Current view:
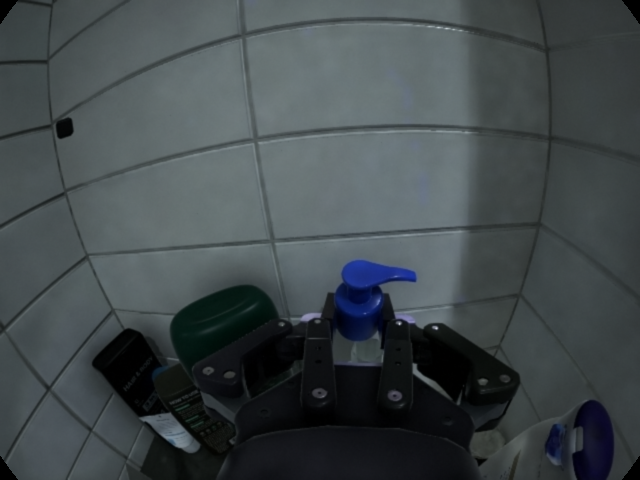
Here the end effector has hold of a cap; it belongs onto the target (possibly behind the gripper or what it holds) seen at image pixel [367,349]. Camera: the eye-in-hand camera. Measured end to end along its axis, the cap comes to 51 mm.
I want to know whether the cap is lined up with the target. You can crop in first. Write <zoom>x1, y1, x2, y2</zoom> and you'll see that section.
<zoom>270, 210, 460, 400</zoom>
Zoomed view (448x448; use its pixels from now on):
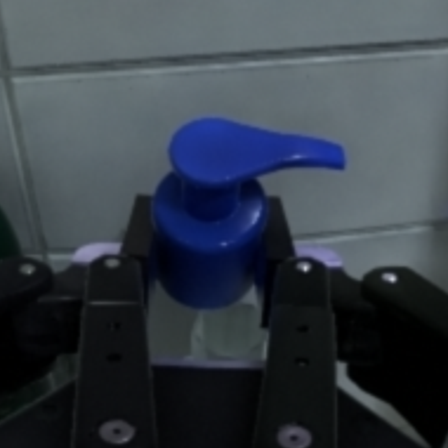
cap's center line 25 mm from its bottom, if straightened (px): (205, 195)
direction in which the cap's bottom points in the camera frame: [0.08, 0.75, 0.66]
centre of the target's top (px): (230, 327)
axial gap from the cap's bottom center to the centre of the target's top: 26 mm
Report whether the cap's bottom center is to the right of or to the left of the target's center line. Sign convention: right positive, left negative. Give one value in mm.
-7
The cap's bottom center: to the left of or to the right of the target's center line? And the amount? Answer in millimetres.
7 mm left
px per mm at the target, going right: 3.2
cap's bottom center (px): (206, 264)
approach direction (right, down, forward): [0.09, 0.90, 0.42]
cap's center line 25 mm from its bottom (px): (209, 214)
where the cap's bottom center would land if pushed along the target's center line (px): (207, 323)
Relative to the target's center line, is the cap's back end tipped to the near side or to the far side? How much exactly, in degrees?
16.0 degrees to the near side
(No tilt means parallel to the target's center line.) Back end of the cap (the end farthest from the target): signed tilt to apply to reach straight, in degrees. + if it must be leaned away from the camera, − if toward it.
16.0°
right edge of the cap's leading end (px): (259, 264)
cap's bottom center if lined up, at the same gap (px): (232, 268)
